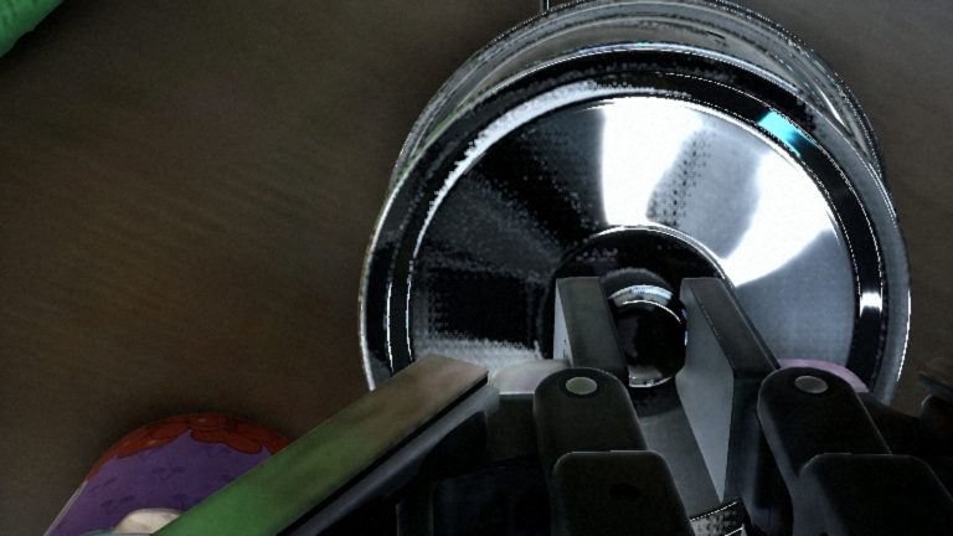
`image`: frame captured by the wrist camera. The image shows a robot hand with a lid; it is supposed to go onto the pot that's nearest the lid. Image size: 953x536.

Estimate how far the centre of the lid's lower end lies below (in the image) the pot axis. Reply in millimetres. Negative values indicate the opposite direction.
+7.9

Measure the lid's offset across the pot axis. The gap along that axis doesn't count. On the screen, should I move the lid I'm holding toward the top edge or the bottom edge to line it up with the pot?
top

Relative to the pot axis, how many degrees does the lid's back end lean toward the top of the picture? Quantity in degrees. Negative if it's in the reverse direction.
+4

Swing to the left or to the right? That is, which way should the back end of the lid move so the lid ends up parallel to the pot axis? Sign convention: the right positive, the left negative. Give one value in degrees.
+3

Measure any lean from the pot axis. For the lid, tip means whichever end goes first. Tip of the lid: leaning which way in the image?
Right
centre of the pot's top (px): (638, 258)
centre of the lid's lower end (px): (632, 320)
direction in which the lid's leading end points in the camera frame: [0.00, -0.20, 0.98]
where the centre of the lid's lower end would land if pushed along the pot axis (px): (618, 298)
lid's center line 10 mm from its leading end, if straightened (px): (643, 339)
